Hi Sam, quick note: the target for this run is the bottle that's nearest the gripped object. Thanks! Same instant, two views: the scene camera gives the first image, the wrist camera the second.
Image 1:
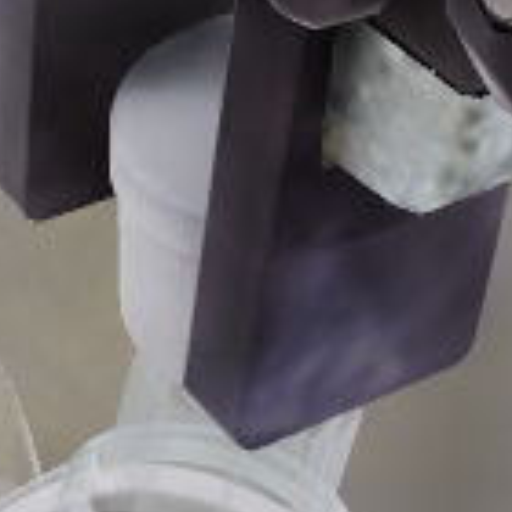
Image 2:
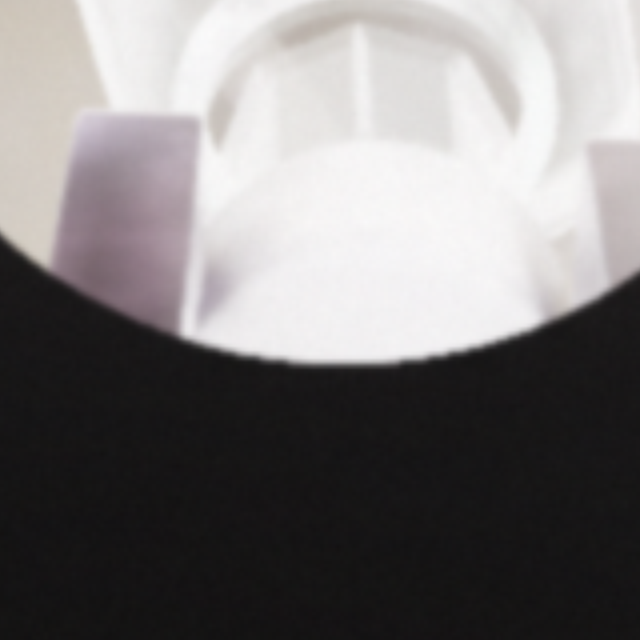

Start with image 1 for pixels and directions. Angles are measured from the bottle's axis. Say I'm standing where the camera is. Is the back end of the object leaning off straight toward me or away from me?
Toward

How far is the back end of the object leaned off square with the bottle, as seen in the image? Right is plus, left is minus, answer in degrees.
-12°

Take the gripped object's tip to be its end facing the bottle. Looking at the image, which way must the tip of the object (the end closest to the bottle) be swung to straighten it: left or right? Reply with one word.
left

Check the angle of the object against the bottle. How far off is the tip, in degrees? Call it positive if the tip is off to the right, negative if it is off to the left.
+12°
